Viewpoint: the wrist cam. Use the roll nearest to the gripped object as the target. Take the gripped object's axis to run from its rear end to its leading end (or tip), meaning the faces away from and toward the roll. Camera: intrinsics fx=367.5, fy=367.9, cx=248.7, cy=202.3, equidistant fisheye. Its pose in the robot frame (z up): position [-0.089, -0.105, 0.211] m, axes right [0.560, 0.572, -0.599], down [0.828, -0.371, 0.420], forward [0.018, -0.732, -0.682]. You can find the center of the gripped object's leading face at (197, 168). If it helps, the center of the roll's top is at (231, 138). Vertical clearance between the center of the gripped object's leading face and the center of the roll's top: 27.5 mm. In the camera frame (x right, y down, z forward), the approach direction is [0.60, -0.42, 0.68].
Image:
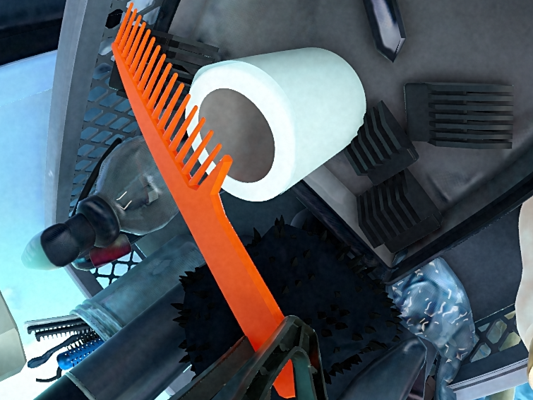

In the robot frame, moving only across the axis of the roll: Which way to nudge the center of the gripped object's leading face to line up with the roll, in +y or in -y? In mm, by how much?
-y, 0.2 mm
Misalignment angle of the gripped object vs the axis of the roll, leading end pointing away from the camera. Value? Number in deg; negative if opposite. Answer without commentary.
-4
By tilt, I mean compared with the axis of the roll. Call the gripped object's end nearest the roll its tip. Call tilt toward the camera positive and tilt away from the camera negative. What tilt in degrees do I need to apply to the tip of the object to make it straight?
-4°
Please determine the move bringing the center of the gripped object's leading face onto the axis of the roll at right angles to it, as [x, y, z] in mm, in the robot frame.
[-5.4, -0.2, 0.0]
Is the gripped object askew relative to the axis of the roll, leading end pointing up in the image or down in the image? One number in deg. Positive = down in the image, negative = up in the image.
15
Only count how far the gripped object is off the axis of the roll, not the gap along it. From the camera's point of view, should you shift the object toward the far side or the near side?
The far side
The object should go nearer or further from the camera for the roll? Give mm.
Further, 1.3 mm.
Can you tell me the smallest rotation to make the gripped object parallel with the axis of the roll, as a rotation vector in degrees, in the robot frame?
[-1, 15, 0]
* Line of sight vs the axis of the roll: 44°
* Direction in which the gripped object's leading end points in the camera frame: [0.73, -0.20, 0.66]
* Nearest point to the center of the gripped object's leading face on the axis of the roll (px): (190, 157)
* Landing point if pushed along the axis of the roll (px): (238, 147)
